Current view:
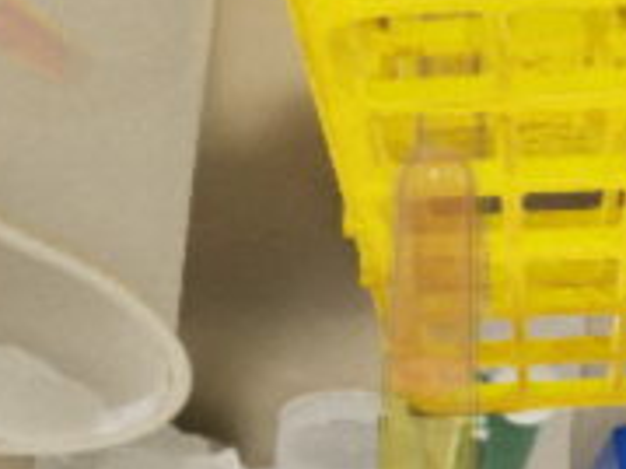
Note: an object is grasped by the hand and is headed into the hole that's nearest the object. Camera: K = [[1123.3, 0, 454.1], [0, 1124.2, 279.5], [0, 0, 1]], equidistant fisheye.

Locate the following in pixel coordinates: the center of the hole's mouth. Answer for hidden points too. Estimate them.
(438, 152)

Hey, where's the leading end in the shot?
(438, 150)

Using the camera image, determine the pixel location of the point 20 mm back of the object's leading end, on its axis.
(434, 268)

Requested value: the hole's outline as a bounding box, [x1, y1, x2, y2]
[371, 112, 500, 189]

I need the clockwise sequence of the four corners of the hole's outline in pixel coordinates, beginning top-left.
(371, 119), (494, 112), (500, 183), (387, 189)

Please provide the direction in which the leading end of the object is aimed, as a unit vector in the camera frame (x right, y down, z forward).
[0.02, -0.85, 0.53]

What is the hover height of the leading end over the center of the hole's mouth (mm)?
1.6

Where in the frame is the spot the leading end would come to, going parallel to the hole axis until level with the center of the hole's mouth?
(438, 141)

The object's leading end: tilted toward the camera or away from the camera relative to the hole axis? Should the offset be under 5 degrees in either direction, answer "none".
none

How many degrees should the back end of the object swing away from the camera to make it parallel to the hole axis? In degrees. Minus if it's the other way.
2

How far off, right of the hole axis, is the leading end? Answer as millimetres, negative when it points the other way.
-0.1

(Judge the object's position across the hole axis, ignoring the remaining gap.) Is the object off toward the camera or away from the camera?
toward the camera
